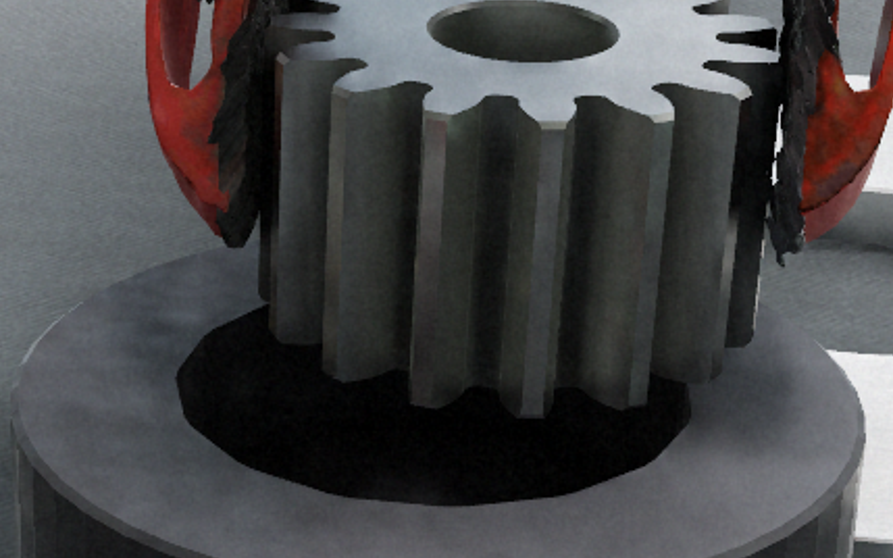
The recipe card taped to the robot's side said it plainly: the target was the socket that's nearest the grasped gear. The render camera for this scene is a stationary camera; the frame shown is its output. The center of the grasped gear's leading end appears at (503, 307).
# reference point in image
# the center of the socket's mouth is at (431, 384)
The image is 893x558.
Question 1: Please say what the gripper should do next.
Shift the grasped gear 5.8 mm left and 8.2 mm closer to the camera. Then slide it straight in.

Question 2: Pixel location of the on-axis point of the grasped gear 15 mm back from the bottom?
(514, 145)

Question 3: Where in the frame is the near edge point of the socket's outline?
(423, 506)

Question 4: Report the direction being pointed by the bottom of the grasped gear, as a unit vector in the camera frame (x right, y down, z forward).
[0.00, 0.89, 0.46]

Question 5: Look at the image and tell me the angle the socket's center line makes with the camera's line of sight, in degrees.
64

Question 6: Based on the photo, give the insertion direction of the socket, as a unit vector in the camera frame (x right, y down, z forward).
[0.02, 0.89, 0.45]

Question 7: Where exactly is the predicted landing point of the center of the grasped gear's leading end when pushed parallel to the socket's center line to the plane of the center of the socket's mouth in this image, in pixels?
(501, 346)

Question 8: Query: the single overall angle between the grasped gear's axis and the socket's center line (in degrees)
1
